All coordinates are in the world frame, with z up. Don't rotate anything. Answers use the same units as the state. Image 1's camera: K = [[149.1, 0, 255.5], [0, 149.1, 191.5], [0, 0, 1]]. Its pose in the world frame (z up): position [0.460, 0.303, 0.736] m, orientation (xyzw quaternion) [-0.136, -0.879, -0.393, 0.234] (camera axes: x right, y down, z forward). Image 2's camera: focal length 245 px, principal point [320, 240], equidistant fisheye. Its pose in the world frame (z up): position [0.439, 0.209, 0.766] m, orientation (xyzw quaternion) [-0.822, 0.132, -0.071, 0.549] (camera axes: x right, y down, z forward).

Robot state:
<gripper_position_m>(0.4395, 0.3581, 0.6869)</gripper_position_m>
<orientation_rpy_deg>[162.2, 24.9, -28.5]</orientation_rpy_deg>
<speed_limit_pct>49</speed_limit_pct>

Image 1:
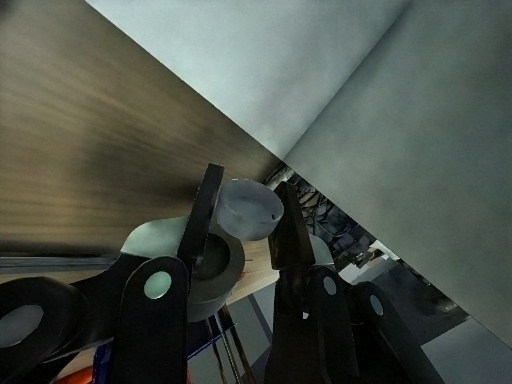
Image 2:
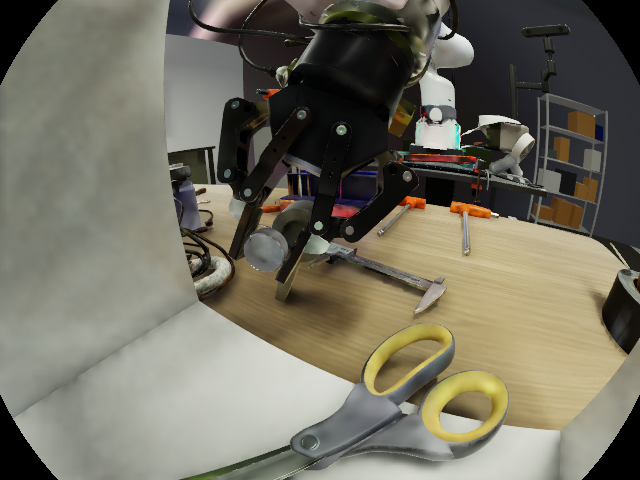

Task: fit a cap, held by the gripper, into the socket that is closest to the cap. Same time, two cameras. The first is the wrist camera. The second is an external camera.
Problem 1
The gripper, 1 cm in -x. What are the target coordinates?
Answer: (0.4295, 0.3581, 0.6869)

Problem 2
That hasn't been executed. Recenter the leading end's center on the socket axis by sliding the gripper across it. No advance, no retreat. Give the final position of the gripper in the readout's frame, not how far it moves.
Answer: (0.4495, 0.3531, 0.6803)
